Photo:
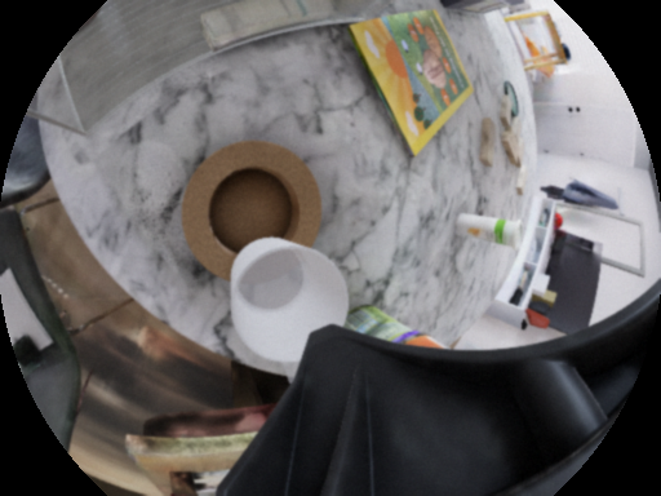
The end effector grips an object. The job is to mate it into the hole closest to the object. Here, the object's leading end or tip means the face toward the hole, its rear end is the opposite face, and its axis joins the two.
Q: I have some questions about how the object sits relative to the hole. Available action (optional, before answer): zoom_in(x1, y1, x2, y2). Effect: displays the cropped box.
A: zoom_in(160, 110, 490, 440)
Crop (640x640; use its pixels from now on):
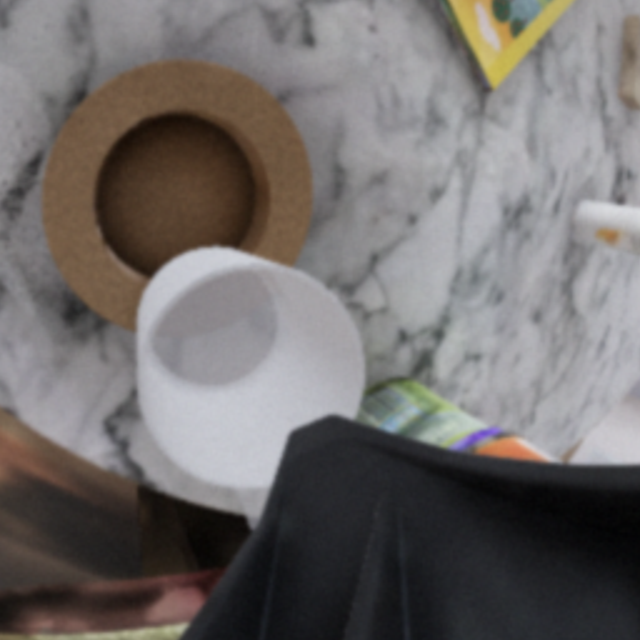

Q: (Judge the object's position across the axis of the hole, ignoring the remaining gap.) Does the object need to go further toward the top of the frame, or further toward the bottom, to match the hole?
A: Further toward the top

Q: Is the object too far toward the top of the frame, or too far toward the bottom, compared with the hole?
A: Too far toward the bottom

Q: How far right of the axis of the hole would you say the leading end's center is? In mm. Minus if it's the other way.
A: 5

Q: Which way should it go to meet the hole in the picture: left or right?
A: Left

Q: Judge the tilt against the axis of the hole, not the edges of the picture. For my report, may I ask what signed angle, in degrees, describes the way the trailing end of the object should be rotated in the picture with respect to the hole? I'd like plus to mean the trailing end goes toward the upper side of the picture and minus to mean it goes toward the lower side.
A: -7°

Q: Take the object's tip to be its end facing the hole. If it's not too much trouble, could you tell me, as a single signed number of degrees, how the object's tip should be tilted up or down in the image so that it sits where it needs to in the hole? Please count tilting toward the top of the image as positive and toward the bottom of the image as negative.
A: +7°
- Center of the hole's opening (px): [185, 202]
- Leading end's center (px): [214, 323]
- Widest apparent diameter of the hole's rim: 183 px
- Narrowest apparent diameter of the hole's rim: 175 px
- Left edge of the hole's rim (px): [93, 211]
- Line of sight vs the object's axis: 17 deg
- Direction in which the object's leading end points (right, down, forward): [-0.41, -0.13, 0.90]
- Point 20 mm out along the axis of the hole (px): [202, 209]

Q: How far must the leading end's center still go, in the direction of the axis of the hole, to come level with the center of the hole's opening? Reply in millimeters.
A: Hard to tell from nearly end-on: about 0 to 8 mm. A look from the side would settle it.
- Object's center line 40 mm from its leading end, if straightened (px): [265, 387]
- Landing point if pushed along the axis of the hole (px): [211, 320]
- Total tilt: 8 deg
